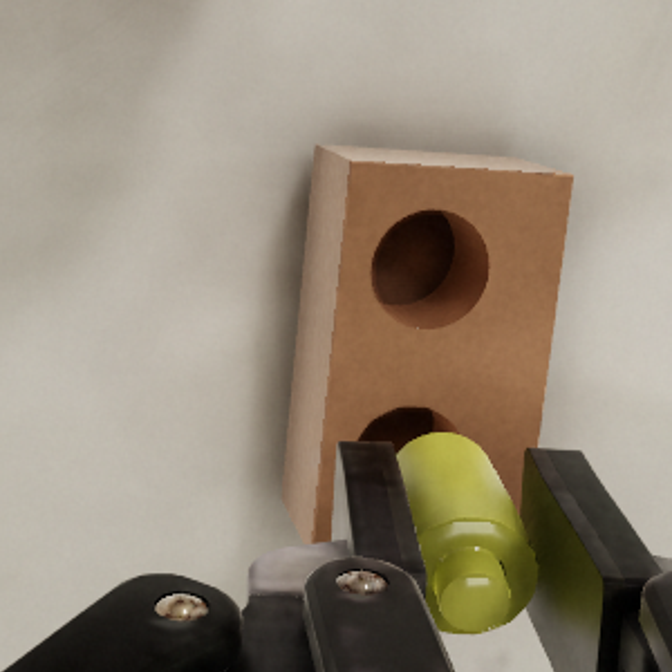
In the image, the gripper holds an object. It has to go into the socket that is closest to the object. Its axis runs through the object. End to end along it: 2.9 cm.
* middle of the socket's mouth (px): [408, 464]
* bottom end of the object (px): [439, 477]
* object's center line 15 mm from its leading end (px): [456, 537]
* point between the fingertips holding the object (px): [450, 510]
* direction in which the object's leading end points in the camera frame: [0.03, -0.35, 0.94]
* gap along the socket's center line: 22 mm
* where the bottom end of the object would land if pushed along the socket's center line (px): [396, 427]
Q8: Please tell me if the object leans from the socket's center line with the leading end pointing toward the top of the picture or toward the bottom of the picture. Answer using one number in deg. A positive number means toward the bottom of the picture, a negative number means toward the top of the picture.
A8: -10
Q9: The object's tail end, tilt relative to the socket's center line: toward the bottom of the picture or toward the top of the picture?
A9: down
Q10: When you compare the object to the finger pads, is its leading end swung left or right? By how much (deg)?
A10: 0 deg
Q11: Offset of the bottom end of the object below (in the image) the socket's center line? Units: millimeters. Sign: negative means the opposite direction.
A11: -7
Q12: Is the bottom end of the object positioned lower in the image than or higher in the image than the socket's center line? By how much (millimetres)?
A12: 7 mm higher
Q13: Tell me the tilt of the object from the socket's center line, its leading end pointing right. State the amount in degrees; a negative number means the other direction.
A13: 10
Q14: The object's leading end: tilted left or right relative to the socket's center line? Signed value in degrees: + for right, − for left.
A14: 10
